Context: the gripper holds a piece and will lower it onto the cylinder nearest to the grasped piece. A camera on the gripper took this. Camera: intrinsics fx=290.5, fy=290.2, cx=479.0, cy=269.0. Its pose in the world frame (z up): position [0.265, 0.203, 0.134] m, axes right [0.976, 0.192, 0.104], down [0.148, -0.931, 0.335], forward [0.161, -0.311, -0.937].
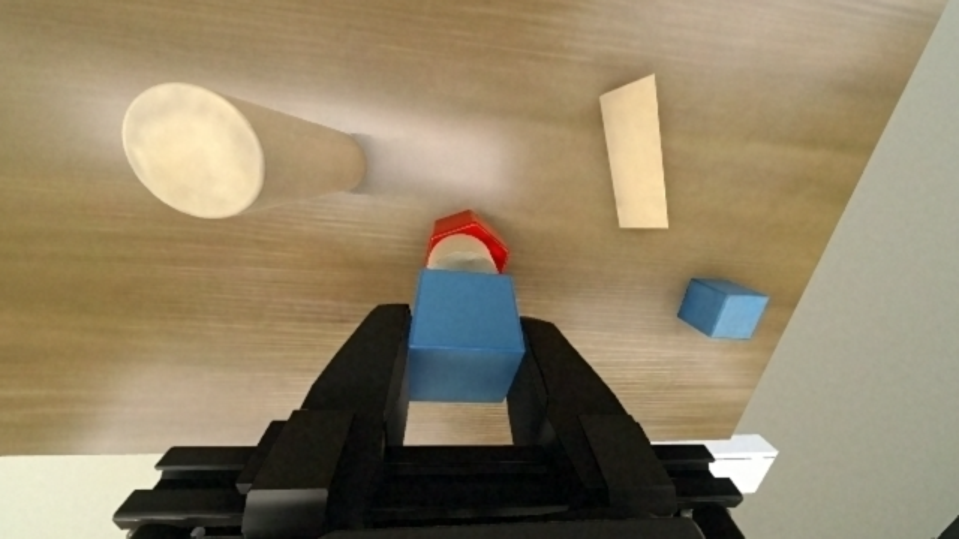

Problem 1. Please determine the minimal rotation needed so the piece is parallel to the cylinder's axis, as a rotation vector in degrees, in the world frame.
[-21, -1, 0]

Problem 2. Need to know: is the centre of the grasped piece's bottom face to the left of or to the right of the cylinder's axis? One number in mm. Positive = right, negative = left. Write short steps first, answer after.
Leading end at [462, 301], cylinder at [463, 289]
Gap along the axis ≈ 9.6 mm
Pushed straight on, it lands at [461, 290]
Its miss has a component of 2.3 px left
Scale that way ≈ 2.69 px/mm
Offset = 2.3 / 2.69 = 0.9 mm
So: -0.9

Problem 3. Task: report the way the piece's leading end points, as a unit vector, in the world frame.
[-0.02, 0.36, -0.93]

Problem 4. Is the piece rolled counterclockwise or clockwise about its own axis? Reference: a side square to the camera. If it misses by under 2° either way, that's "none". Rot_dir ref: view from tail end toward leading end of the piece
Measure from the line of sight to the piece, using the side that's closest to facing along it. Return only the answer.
clockwise

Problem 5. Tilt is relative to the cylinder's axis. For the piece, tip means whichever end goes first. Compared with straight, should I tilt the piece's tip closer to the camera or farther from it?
Farther from the camera.

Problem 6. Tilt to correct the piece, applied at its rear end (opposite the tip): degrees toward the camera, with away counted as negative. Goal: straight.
21°

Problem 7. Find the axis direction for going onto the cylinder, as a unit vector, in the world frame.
[0.00, 0.00, -1.00]

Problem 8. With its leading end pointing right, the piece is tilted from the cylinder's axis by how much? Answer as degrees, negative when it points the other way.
5

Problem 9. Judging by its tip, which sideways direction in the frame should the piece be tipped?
Left
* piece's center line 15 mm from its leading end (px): [462, 337]
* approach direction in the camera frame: [-0.10, -0.33, 0.94]
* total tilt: 21°
